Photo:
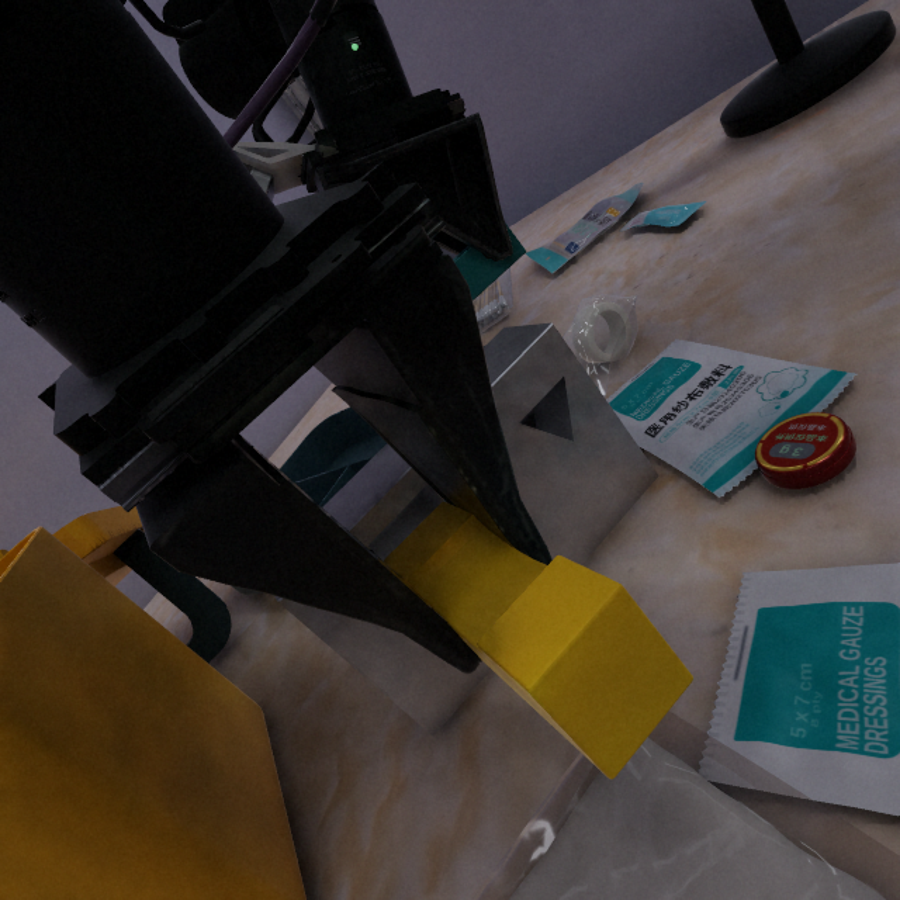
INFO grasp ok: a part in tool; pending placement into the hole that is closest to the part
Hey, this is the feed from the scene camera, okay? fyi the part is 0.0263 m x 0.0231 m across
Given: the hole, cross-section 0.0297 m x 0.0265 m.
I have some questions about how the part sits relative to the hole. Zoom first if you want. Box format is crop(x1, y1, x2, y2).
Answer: crop(270, 370, 720, 820)
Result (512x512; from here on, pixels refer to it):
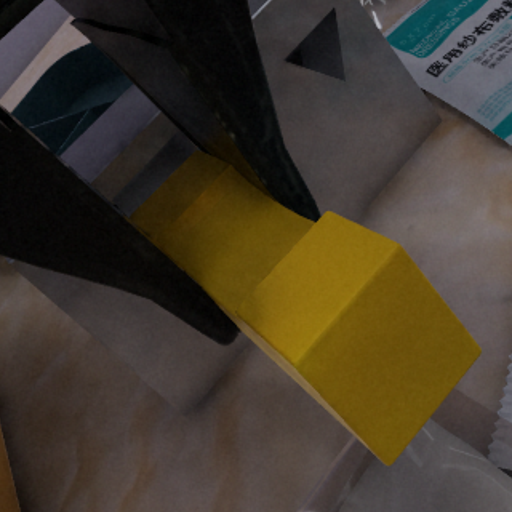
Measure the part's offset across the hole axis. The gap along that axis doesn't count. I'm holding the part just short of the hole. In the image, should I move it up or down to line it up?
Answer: down
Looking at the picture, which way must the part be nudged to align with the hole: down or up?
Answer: Down
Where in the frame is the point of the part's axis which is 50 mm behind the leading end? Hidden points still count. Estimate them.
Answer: x=302, y=292
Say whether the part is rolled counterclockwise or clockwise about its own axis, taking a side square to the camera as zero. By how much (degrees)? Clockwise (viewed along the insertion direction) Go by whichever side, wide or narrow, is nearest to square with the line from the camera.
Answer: Clockwise, 11°
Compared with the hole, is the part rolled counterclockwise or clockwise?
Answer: Clockwise
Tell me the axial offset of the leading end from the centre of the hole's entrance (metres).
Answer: 0.0240 m
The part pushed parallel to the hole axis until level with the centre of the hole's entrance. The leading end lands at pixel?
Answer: x=160, y=193
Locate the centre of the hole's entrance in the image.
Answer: x=180, y=199
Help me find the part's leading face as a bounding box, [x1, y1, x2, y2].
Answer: [126, 147, 258, 287]
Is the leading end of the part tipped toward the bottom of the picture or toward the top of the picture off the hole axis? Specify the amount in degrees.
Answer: Down, 1°
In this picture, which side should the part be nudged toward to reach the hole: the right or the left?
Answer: It should be nudged toward the right.
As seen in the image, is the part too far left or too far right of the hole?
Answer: Too far left
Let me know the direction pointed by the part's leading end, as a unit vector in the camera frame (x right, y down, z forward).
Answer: [-0.39, -0.11, 0.91]
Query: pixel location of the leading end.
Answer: x=195, y=218
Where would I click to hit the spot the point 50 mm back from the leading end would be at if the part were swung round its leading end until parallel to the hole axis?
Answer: x=306, y=298
